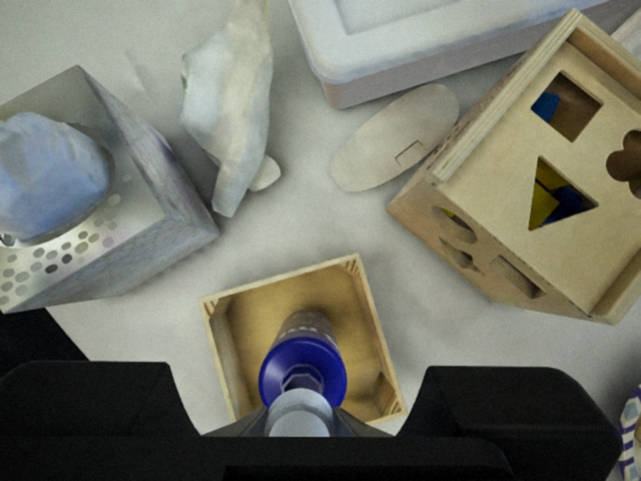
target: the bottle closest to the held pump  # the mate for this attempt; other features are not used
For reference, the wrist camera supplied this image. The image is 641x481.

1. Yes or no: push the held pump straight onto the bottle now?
No. Shift the held pump 2 mm away from the camera. Then slide it straight on.
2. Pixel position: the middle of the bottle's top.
(301, 394)
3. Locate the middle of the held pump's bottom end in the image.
(300, 423)
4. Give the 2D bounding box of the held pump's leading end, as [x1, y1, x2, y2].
[265, 388, 334, 459]
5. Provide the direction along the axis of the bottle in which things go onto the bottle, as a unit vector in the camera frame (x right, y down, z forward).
[-0.03, 0.07, 1.00]
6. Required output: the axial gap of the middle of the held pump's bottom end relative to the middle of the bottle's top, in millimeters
41 mm
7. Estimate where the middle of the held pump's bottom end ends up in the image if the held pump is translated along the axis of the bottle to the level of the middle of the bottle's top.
(302, 390)
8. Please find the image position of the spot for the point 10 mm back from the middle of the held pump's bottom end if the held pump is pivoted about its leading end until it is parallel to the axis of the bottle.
(299, 434)
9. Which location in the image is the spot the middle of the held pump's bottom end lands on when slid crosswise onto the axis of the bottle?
(299, 428)
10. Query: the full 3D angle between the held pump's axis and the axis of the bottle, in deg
1 degree
